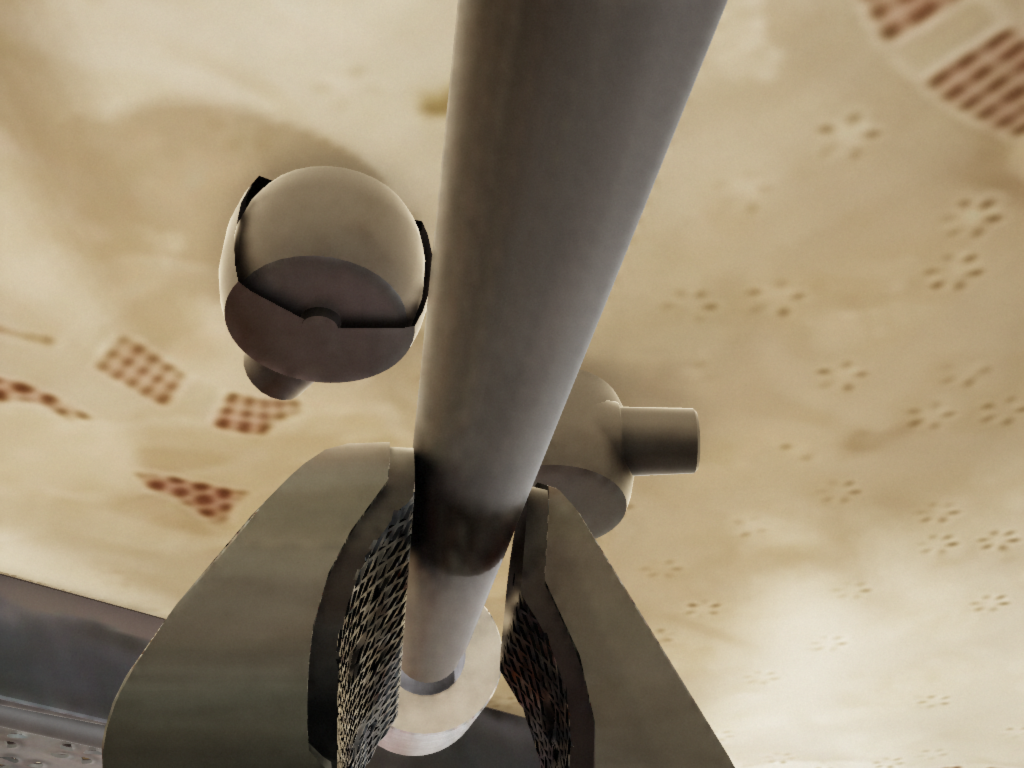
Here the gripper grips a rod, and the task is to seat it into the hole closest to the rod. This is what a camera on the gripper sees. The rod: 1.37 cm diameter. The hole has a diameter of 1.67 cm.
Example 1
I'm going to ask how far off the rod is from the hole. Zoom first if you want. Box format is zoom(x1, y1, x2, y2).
zoom(320, 590, 490, 760)
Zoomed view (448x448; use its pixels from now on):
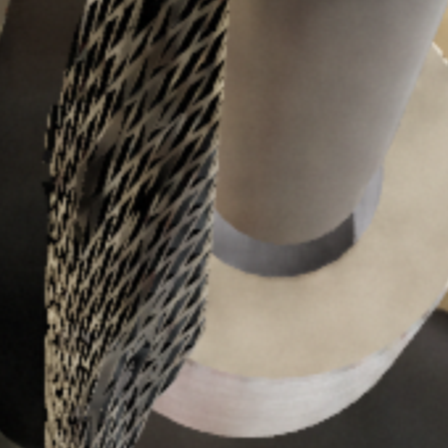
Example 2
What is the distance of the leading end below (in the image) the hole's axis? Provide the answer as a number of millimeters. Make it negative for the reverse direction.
3
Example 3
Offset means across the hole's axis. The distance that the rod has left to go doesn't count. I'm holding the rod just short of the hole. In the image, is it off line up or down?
down
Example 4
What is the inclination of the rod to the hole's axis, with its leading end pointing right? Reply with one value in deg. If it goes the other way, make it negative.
1
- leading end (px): (285, 157)
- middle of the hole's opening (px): (279, 170)
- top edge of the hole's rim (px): (281, 64)
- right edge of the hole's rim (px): (384, 172)
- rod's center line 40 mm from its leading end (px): (315, 33)
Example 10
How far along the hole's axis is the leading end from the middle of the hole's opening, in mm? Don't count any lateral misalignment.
Unclear when looking along the axis: roughly 16 to 42 mm. A side view would help.
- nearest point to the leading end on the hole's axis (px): (295, 122)
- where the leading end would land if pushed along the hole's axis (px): (269, 202)
